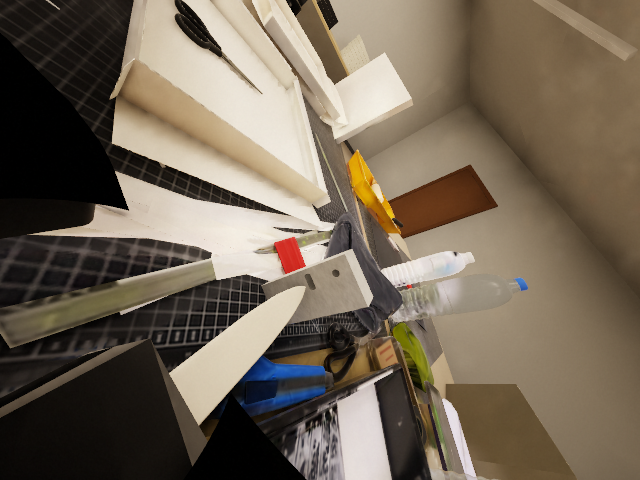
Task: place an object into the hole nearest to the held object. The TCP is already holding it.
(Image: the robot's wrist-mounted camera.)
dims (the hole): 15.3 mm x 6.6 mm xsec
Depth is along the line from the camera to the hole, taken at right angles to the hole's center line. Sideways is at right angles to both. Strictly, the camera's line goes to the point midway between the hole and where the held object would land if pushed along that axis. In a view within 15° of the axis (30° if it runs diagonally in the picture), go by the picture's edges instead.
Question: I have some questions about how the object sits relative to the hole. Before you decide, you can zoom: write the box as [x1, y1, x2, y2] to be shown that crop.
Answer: [250, 240, 350, 340]
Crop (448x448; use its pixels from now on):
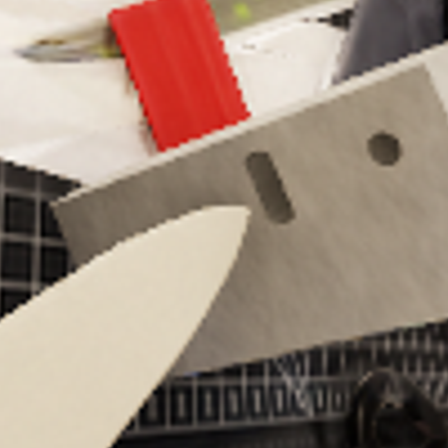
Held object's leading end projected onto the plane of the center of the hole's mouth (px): (253, 202)
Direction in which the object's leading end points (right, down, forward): [0.42, -0.24, 0.87]
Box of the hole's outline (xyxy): [244, 151, 294, 224]
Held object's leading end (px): (243, 210)
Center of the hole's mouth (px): (269, 187)
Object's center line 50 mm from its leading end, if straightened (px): (71, 340)
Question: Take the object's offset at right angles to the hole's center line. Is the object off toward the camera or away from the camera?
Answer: away from the camera
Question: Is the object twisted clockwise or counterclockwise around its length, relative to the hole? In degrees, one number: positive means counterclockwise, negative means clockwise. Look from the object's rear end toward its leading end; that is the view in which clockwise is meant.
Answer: +2
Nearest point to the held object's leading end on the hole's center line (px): (259, 195)
